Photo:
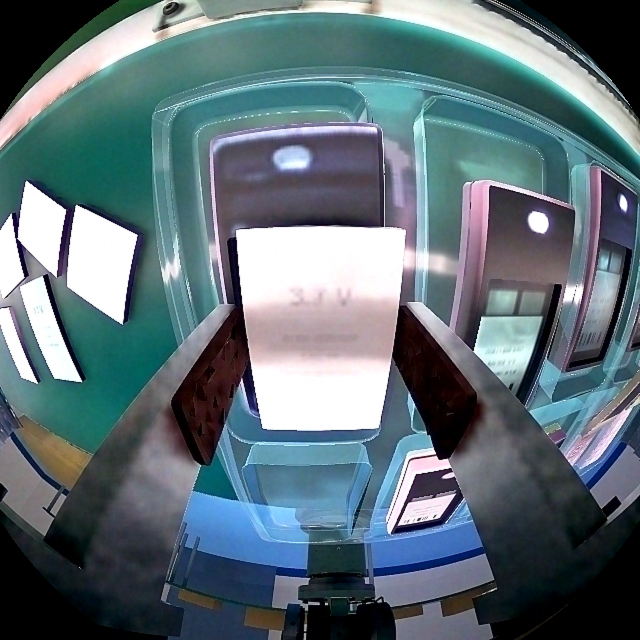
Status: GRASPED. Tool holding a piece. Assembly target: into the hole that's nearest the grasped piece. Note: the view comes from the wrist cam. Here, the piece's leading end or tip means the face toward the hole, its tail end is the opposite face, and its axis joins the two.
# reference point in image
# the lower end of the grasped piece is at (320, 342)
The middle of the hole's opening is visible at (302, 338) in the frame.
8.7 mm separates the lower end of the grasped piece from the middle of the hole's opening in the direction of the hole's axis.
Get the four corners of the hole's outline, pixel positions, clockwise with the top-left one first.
(225, 237), (371, 229), (363, 413), (256, 412)

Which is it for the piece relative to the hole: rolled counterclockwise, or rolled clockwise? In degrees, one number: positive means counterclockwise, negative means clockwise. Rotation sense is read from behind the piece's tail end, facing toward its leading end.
-2

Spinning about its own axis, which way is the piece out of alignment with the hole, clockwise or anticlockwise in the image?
It's out clockwise.

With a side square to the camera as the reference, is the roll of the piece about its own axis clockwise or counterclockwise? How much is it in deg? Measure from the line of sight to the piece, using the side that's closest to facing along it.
1° clockwise

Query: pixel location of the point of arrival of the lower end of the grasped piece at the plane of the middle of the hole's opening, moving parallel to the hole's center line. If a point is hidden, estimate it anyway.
(321, 329)

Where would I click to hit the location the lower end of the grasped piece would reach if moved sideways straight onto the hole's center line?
(300, 351)

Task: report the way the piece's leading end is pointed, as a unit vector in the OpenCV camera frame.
[-0.01, -0.41, 0.91]

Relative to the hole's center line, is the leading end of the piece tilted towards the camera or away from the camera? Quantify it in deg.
1° towards

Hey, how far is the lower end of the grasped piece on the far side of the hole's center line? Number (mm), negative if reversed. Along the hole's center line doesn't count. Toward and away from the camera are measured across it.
-4

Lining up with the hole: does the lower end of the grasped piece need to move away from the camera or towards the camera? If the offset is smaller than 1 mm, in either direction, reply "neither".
away

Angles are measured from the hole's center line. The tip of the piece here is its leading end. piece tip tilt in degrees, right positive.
-2

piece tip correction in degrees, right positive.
2
